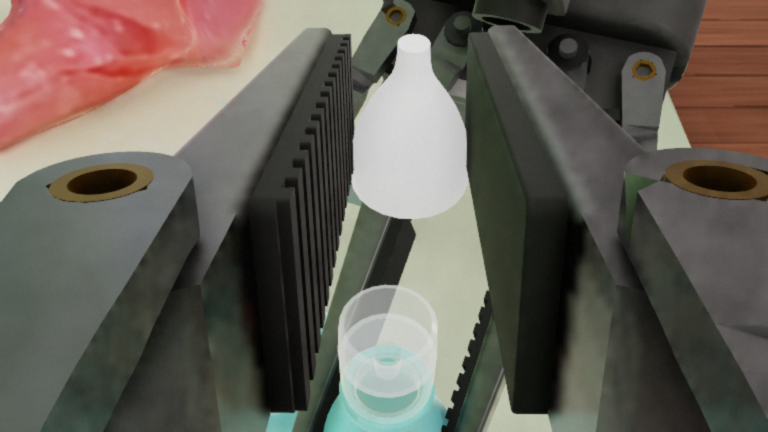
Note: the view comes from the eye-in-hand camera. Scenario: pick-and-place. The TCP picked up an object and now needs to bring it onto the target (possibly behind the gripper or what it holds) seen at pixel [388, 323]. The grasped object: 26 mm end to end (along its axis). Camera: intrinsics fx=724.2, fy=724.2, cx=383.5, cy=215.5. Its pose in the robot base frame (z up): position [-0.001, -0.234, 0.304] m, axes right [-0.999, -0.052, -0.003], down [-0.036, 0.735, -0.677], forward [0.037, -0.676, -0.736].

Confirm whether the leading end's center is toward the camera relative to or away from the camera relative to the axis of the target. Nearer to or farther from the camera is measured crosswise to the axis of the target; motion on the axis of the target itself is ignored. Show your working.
Leading end at x=409, y=176, target at x=388, y=323
Gap along the axis ≈ 32.8 mm
Pushed straight on, it lands at x=405, y=293
Its miss has a component of 29.8 px away from the camera
Scale that way ≈ 4.19 px/mm
Offset = 29.8 / 4.19 = 7.1 mm
=> Away
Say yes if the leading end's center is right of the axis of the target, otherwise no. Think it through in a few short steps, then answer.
Leading end at x=409, y=176, target at x=388, y=323
Gap along the axis ≈ 32.8 mm
Pushed straight on, it lands at x=405, y=293
Its miss has a component of 16.8 px right
Scale that way ≈ 5.1 px/mm
Offset = 16.8 / 5.1 = 3.3 mm
=> Yes
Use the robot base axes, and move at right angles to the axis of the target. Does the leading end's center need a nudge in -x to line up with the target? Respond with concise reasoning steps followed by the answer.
Move right ≈ -3.3 mm, along [-1.00, -0.03, 0.00]
Move away from the camera ≈ -7.1 mm, along [0.03, -1.00, 0.00]
x: -3.3 × -1.0 + -7.1 × 0.03 = 3.1 mm
=> No
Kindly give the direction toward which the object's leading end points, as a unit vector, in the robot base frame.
[0.01, -0.01, -1.00]
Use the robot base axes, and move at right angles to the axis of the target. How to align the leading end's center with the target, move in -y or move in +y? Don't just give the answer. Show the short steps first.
Move right ≈ -3.3 mm, along [-1.00, -0.03, 0.00]
Move away from the camera ≈ -7.1 mm, along [0.03, -1.00, 0.00]
y: -3.3 × -0.03 + -7.1 × -1.0 = 7.2 mm
=> +y
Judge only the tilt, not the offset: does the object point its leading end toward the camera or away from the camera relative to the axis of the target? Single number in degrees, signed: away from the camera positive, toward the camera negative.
0
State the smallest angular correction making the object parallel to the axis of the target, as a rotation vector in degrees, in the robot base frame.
[0, 0, 0]
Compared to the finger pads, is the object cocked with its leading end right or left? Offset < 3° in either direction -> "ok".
ok
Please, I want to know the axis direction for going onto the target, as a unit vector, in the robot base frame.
[0.00, 0.00, -1.00]
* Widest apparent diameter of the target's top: 100 px
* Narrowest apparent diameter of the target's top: 83 px
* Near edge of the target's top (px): x=386, y=367
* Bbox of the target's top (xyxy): [338, 283, 437, 366]
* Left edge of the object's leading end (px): x=349, y=174
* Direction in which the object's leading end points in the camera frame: [0.00, 0.67, 0.74]
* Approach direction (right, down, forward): [0.00, 0.68, 0.74]
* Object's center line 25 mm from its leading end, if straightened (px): x=413, y=48
